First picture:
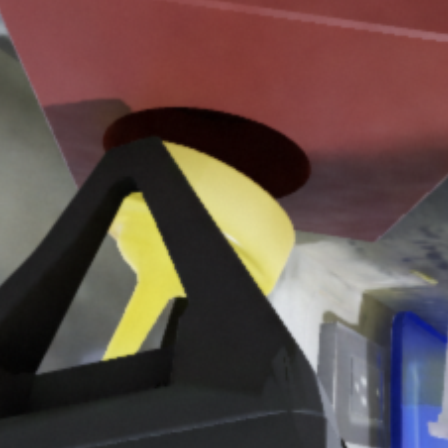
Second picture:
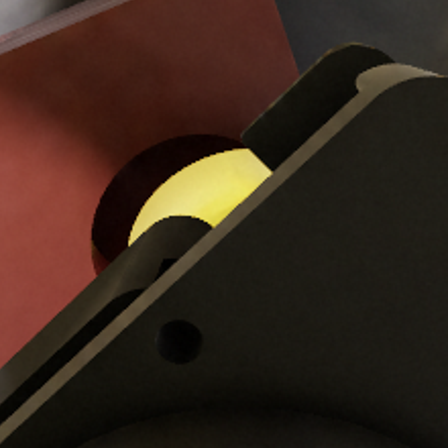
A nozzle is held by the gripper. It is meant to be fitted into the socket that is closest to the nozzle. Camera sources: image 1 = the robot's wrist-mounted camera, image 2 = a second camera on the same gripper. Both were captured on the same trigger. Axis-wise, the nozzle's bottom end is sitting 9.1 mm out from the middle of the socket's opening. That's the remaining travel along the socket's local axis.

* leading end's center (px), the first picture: (202, 202)
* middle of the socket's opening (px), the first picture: (205, 163)
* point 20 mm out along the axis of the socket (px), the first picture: (194, 228)
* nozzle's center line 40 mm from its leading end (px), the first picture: (132, 329)
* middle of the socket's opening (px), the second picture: (199, 240)
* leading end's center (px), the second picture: (231, 238)
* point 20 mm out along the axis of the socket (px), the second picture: (220, 274)
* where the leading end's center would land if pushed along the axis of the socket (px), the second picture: (221, 225)
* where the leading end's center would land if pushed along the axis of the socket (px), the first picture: (207, 174)
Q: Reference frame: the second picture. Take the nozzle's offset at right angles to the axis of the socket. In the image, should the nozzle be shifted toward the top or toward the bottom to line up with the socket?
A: Toward the bottom
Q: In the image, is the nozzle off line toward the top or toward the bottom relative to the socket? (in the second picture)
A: Toward the top
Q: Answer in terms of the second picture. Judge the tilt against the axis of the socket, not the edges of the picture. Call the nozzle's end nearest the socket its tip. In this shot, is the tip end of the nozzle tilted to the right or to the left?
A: It's tilted to the left.
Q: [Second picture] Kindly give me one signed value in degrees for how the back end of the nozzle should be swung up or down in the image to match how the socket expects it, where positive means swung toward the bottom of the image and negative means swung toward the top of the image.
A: -18°
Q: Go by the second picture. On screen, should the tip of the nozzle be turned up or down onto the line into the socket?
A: down
